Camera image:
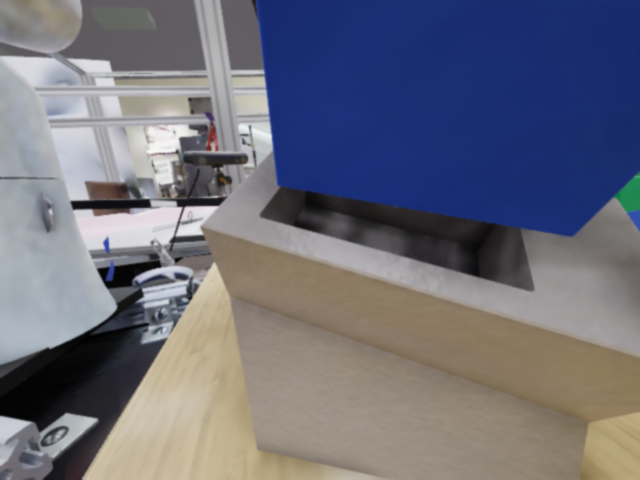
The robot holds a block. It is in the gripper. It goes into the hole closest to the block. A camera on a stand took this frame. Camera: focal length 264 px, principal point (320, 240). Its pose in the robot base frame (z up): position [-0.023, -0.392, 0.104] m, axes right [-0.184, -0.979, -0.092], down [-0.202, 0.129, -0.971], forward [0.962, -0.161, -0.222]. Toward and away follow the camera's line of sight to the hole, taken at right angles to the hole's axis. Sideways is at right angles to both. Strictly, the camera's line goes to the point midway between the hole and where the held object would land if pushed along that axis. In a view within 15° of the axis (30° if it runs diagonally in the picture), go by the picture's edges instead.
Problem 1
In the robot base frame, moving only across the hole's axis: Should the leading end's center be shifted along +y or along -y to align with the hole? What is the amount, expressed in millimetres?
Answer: +y, 3.7 mm
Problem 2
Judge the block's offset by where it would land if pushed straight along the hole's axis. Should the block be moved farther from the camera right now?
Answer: No
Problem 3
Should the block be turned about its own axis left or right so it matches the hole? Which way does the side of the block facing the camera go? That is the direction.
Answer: left
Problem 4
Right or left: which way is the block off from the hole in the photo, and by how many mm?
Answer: Right, 2.3 mm
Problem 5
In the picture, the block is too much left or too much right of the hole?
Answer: Too much right
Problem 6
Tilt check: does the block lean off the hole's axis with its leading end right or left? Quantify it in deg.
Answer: right, 1°
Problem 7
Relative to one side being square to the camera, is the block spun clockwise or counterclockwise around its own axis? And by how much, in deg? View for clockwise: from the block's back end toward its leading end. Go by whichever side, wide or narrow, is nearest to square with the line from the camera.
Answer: counterclockwise, 8°
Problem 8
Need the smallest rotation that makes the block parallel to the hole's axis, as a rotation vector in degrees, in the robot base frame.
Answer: [0, -1, 0]
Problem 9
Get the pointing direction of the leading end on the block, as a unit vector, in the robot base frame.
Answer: [0.56, -0.01, -0.83]
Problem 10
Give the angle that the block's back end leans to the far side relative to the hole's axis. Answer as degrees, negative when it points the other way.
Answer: 1
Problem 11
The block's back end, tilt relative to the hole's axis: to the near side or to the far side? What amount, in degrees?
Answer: far side, 1°
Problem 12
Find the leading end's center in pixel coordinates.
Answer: (413, 172)
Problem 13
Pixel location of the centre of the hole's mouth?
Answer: (392, 207)
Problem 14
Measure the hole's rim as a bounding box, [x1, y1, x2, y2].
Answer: [257, 154, 535, 293]
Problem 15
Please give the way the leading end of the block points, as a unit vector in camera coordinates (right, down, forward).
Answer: [-0.02, 0.69, 0.72]
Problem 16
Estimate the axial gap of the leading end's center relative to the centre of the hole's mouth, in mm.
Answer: 10.0 mm
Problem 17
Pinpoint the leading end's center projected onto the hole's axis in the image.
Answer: (402, 176)
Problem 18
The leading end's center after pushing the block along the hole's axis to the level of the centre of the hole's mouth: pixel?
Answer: (403, 202)
